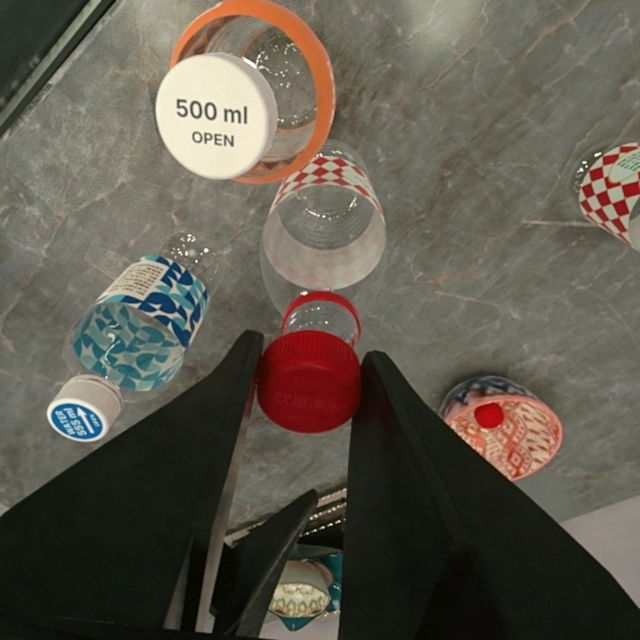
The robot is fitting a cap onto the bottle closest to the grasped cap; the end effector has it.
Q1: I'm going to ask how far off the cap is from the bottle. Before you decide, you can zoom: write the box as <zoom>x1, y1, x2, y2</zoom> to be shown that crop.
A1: <zoom>240, 240, 450, 450</zoom>
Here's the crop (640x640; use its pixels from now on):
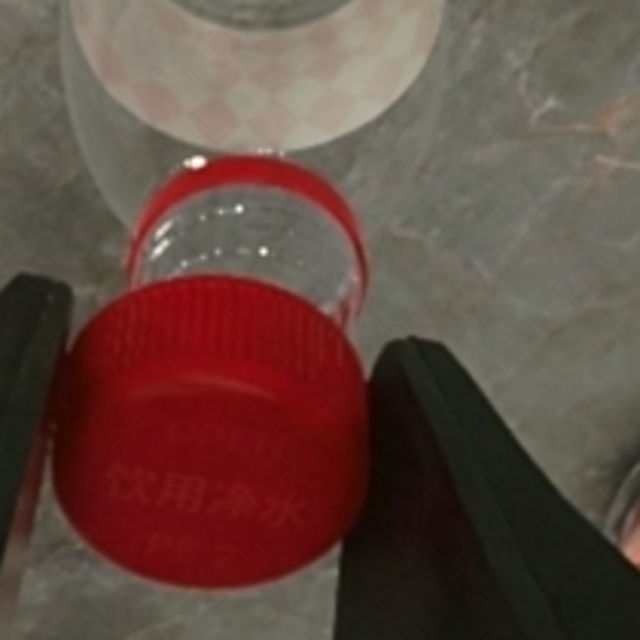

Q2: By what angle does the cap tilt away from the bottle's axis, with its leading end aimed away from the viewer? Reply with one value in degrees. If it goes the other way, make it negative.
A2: -3

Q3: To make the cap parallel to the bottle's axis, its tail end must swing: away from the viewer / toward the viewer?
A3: Toward

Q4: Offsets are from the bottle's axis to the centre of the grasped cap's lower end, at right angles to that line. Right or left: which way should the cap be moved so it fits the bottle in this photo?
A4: right

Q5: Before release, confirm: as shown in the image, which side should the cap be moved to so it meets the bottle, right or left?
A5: Right

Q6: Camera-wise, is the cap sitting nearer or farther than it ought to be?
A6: nearer

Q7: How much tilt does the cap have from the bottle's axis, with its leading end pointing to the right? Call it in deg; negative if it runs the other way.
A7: 0

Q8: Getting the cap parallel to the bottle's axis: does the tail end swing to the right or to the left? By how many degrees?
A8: 0°
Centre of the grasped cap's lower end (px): (213, 395)
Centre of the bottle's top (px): (245, 341)
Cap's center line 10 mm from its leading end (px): (209, 473)
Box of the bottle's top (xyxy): [136, 249, 354, 426]
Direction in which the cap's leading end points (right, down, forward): [0.02, -0.58, 0.82]
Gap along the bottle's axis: 0.0192 m
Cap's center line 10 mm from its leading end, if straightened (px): (208, 467)
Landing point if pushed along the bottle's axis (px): (221, 282)
